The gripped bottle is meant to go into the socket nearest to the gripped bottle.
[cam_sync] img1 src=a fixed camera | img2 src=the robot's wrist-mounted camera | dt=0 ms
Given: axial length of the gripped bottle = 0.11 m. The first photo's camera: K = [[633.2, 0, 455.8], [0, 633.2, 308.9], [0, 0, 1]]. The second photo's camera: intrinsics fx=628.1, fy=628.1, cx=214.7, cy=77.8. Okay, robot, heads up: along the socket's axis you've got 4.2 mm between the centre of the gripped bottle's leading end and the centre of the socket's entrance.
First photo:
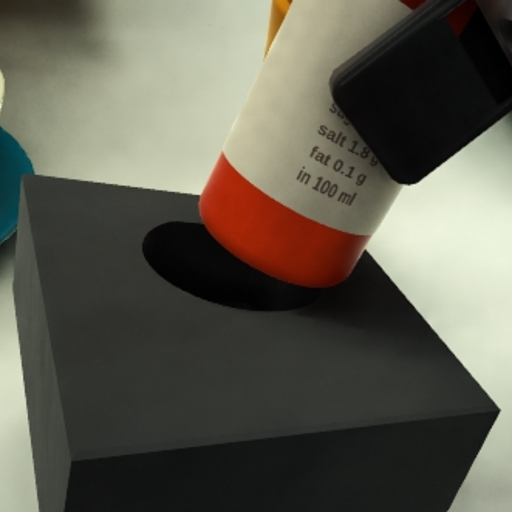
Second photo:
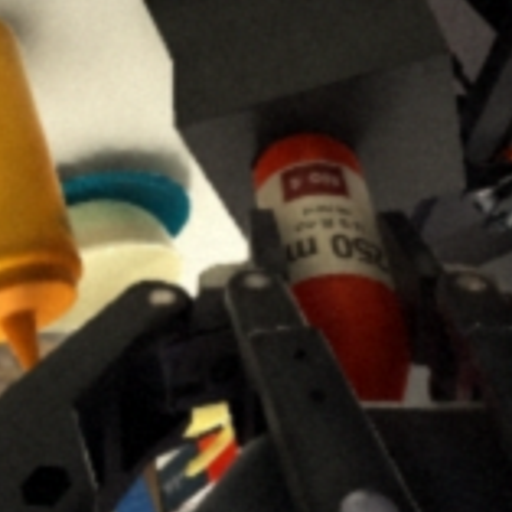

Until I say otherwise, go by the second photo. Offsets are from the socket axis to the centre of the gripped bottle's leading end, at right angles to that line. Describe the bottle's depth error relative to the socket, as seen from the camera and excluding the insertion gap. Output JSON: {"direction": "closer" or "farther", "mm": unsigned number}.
{"direction": "closer", "mm": 6}
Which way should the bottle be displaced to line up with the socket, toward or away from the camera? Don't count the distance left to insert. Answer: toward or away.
away
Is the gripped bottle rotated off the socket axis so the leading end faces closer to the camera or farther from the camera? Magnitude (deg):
Farther, 12.0°
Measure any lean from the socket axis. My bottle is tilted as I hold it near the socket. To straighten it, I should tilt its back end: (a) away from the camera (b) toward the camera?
a
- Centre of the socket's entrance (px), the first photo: x=239, y=261
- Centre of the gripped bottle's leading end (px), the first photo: x=271, y=247
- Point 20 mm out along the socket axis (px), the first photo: x=262, y=171
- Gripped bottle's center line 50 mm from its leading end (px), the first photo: x=393, y=23
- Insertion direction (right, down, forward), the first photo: [-0.37, 0.82, 0.43]
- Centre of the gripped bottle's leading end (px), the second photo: x=304, y=170
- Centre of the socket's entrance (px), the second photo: x=303, y=169
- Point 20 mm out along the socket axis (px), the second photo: x=314, y=223
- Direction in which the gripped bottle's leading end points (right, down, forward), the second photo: [-0.02, -0.55, 0.84]
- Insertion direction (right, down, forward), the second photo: [-0.06, -0.71, 0.70]
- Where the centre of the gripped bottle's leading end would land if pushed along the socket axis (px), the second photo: x=302, y=159
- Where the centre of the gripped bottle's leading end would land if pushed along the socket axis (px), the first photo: x=266, y=265
